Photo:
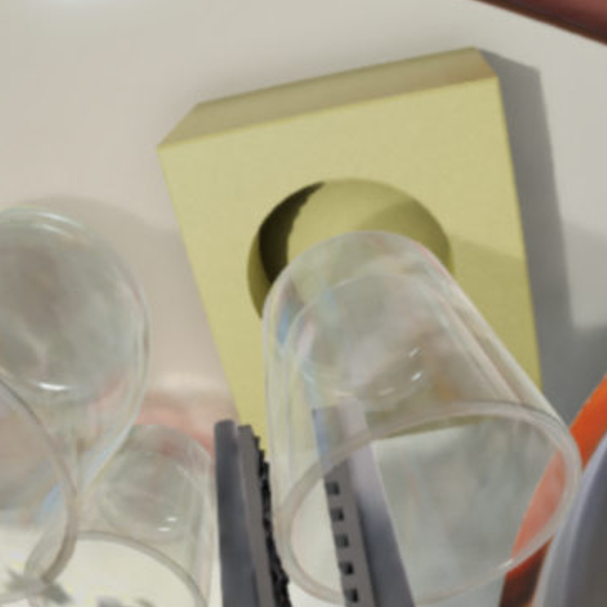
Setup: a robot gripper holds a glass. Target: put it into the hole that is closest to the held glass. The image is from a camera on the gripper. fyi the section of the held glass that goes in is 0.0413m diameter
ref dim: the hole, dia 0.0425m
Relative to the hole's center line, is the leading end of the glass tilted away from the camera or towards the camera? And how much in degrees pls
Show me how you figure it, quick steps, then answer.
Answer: Leading end at (356, 308)
50 mm back along its center line: (427, 500)
If it were straight, that would be at (346, 458)
The difference has a component of 47.2 px away from the camera
At about 5.25 px/mm, that's 47.2 / 5.25 = 9.0 mm
Its tail end leans asin(9.0 / 50) = 10° that way, so its leading end points towards the camera
So: Towards, 10 deg

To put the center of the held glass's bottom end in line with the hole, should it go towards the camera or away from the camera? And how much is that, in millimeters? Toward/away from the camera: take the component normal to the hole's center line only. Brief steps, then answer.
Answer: Leading end at (356, 308), hole at (350, 277)
Gap along the axis ≈ 7.0 mm
Pushed straight in, it lands at (357, 293)
Its miss has a component of 15.4 px away from the camera
Scale that way ≈ 4.46 px/mm
Offset = 15.4 / 4.46 = 3.5 mm
So: Towards, 3.5 mm

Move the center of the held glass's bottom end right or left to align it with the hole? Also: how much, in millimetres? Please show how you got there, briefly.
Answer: Leading end at (356, 308), hole at (350, 277)
Gap along the axis ≈ 7.0 mm
Pushed straight in, it lands at (357, 293)
Its miss has a component of 7.4 px right
Scale that way ≈ 4.9 px/mm
Offset = 7.4 / 4.9 = 1.5 mm
So: Left, 1.5 mm
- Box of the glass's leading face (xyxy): [261, 227, 446, 379]
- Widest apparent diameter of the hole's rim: 208 px
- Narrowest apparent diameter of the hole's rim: 189 px
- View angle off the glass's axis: 39 deg
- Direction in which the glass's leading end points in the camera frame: [-0.21, -0.58, 0.79]
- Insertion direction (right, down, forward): [0.04, -0.42, 0.91]
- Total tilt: 18 deg
